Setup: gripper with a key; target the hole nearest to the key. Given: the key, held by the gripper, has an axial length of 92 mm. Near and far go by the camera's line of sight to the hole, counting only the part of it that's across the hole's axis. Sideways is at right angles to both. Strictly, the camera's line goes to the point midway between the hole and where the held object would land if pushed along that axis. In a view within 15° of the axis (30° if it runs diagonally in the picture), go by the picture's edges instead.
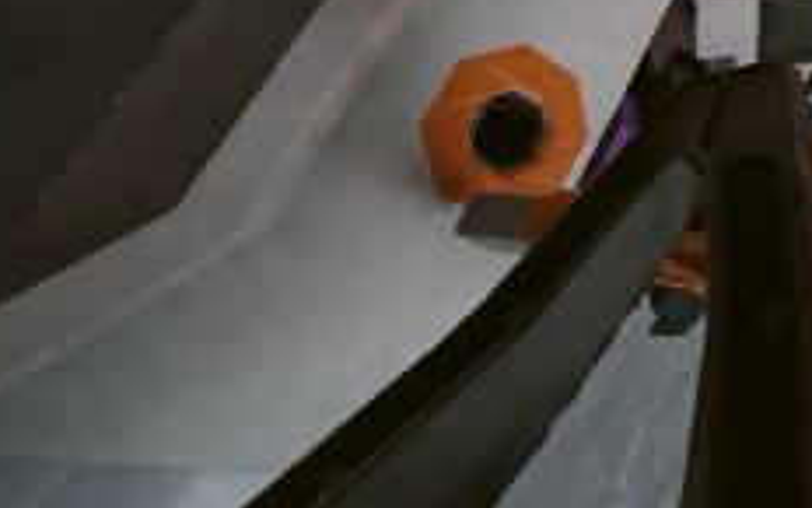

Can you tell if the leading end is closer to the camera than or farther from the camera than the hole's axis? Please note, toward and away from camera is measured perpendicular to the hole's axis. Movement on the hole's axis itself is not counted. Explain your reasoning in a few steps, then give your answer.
Leading end at x=473, y=221, hole at x=512, y=131
Gap along the axis ≈ 5.2 mm
Pushed straight in, it lands at x=459, y=214
Its miss has a component of 13.6 px closer to the camera
Scale that way ≈ 4.94 px/mm
Offset = 13.6 / 4.94 = 2.8 mm
Answer: Closer

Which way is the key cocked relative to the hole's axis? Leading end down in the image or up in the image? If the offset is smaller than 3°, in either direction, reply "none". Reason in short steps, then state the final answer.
Leading end at x=473, y=221
30 mm back along its center line: x=590, y=231
If it were straight, that would be at x=569, y=264
The difference has a component of 37.2 px up in the image
At about 6.85 px/mm, that's 37.2 / 6.85 = 5.4 mm
Its rear end leans asin(5.4 / 30) = 10° that way, so its leading end points down in the image
Answer: Down

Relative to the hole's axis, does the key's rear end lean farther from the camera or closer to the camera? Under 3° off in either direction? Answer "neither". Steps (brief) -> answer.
If it were straight, the key would be seen about 30° from end-on
It's seen about 34° from end-on
Its rear end leans 34 - 30 = 4° farther from the camera, so its leading end points closer to the camera
Answer: Farther

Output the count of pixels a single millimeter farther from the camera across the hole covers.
4.8
